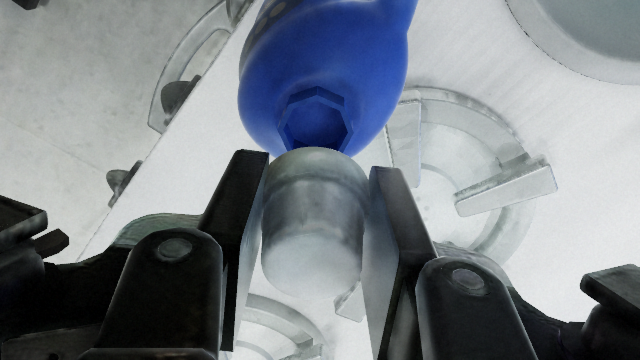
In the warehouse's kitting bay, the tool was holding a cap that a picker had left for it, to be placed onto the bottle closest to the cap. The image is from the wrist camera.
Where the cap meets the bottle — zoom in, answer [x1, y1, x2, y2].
[170, 40, 480, 350]
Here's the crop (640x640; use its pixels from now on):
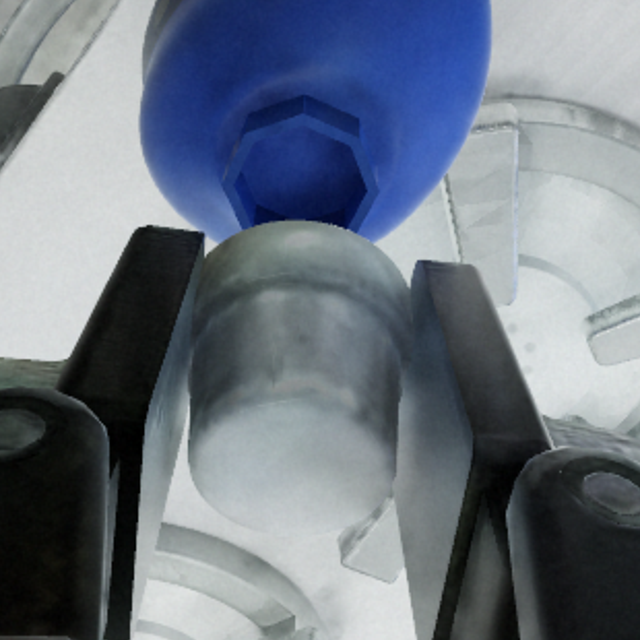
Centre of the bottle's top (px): (300, 188)
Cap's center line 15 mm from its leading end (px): (295, 407)
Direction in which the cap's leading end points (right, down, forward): [0.01, -0.59, 0.81]
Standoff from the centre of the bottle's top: 23 mm
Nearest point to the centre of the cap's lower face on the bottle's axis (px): (293, 282)
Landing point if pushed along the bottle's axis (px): (304, 215)
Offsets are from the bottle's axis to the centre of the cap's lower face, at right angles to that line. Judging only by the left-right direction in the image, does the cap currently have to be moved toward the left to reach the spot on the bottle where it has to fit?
Yes
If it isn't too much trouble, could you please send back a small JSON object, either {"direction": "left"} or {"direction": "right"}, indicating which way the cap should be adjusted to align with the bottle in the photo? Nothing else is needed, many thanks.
{"direction": "left"}
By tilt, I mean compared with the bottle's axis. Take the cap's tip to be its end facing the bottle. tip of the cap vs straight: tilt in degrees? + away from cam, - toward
-5°
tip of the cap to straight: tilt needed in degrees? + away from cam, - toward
+5°
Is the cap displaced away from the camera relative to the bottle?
Yes
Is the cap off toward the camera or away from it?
away
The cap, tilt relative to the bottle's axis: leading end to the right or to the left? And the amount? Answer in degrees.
1 degree left
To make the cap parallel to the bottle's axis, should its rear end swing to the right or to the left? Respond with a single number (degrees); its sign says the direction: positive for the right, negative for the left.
-1
